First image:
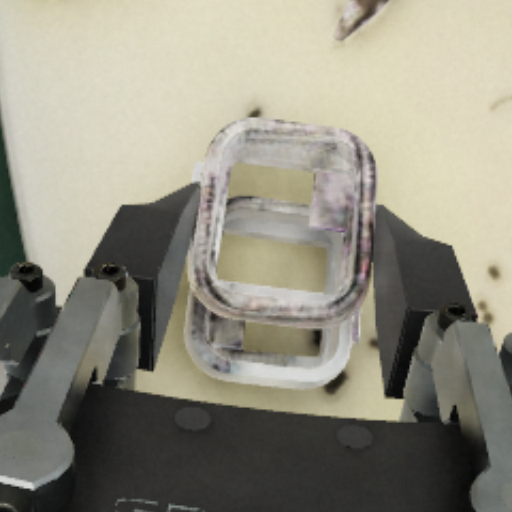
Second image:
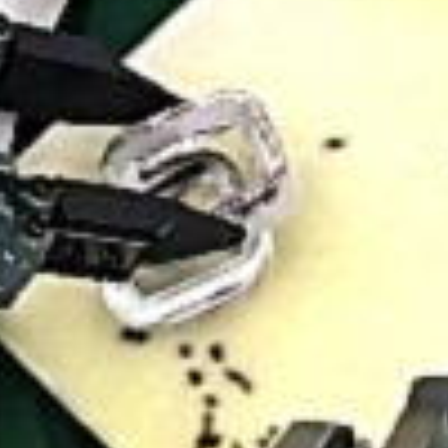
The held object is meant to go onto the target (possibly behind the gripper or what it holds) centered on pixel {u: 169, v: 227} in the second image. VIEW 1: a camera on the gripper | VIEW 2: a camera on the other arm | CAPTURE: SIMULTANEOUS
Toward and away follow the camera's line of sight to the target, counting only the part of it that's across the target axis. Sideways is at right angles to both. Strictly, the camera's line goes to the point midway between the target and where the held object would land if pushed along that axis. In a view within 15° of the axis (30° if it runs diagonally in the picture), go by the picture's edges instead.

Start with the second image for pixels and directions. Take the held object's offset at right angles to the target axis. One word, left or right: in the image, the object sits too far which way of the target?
right
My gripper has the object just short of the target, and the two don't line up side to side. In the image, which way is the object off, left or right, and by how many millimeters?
Right, 13.0 mm
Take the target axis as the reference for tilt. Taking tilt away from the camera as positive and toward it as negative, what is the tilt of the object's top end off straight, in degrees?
+7°
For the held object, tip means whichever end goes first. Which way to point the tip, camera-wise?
Away from the camera.
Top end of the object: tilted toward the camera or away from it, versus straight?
Away
